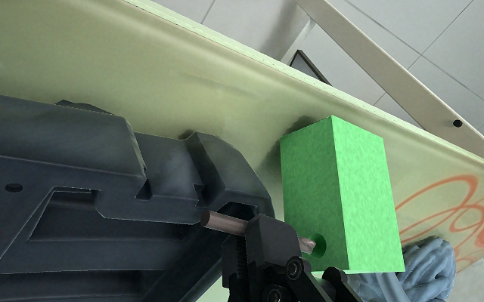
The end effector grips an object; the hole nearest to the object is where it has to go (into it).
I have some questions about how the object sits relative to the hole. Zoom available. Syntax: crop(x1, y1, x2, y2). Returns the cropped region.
crop(280, 190, 380, 290)
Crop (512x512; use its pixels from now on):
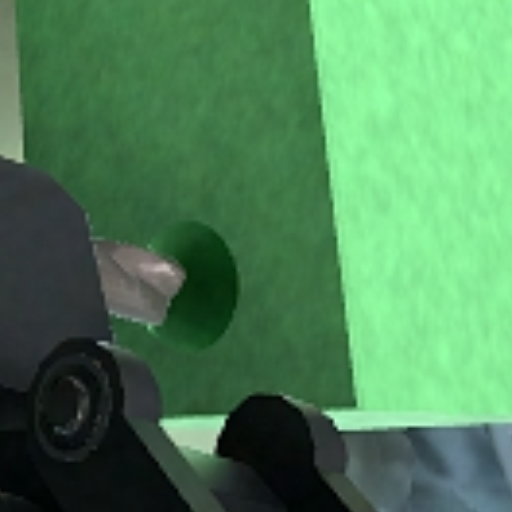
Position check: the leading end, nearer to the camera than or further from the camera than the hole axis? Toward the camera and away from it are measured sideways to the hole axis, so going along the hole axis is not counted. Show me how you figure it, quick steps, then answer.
Leading end at (173, 292), hole at (186, 286)
Gap along the axis ≈ 5.1 mm
Pushed straight in, it lands at (213, 295)
Its miss has a component of 27.1 px nearer to the camera
Scale that way ≈ 9.82 px/mm
Offset = 27.1 / 9.82 = 2.8 mm
Final answer: Nearer
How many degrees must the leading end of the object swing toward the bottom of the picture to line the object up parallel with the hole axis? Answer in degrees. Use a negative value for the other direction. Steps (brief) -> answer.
Leading end at (173, 292)
10 mm back along its center line: (87, 269)
If it were straight, that would be at (90, 285)
The difference has a component of 16.0 px toward the top of the picture
At about 13.43 px/mm, that's 16.0 / 13.43 = 1.2 mm
Its tail end leans asin(1.2 / 10) = 7° that way, so its leading end points toward the bottom of the picture
Final answer: -7
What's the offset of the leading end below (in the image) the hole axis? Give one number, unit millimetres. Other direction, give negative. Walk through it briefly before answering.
Leading end at (173, 292), hole at (186, 286)
Gap along the axis ≈ 5.1 mm
Pushed straight in, it lands at (213, 295)
Its miss has a component of 7.2 px toward the bottom of the picture
Scale that way ≈ 12.55 px/mm
Offset = 7.2 / 12.55 = 0.6 mm
Final answer: 0.6
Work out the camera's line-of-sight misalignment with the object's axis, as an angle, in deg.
42 deg
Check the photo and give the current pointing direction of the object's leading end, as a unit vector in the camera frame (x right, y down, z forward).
[0.77, 0.33, 0.55]
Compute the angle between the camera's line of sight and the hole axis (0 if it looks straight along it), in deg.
38 deg
